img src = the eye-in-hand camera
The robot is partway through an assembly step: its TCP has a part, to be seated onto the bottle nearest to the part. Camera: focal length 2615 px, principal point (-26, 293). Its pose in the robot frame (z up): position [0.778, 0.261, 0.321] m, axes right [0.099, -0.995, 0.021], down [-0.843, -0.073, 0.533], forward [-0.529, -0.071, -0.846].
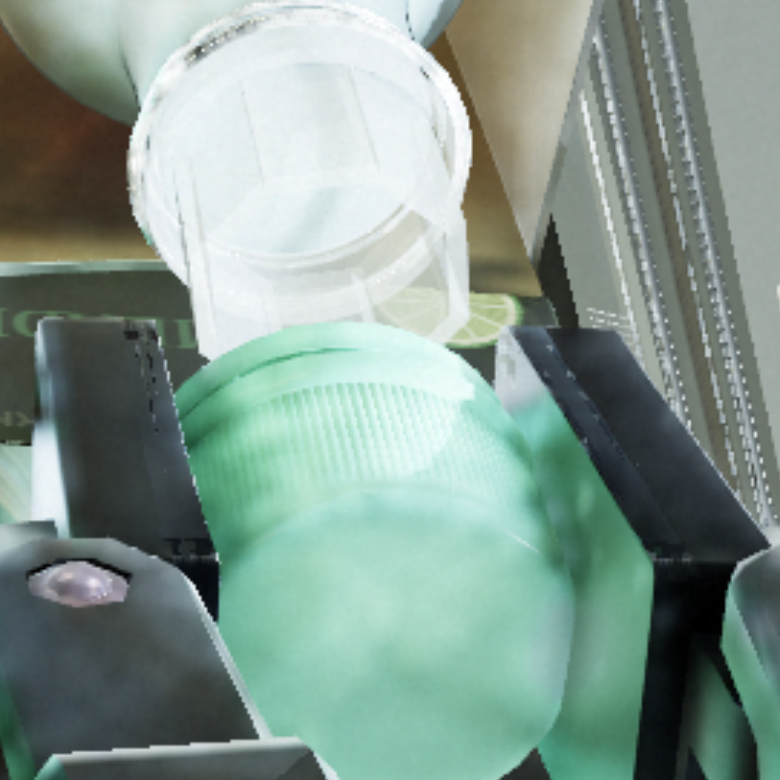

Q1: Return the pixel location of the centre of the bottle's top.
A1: (330, 288)
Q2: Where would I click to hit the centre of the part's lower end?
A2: (324, 485)
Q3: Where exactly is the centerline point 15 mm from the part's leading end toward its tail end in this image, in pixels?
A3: (361, 629)
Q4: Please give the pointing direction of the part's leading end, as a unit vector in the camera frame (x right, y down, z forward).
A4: [-0.03, -0.50, 0.86]
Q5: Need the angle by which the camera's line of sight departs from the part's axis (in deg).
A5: 36 degrees
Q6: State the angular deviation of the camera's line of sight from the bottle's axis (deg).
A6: 33 degrees
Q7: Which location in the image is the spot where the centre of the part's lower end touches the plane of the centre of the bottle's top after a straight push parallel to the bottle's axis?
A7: (283, 304)
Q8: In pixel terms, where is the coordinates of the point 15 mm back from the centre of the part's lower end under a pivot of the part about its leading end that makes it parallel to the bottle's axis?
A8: (358, 636)
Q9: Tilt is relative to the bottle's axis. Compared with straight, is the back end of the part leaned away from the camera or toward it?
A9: Toward the camera
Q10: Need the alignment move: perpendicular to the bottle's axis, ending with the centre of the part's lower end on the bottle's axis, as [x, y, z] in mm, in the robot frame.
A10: [1.6, -3.1, 0.0]
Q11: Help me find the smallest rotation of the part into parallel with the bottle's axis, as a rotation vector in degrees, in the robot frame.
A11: [0, -2, 0]
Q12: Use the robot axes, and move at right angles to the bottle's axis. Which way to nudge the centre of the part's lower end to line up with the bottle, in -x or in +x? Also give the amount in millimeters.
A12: +x, 2 mm
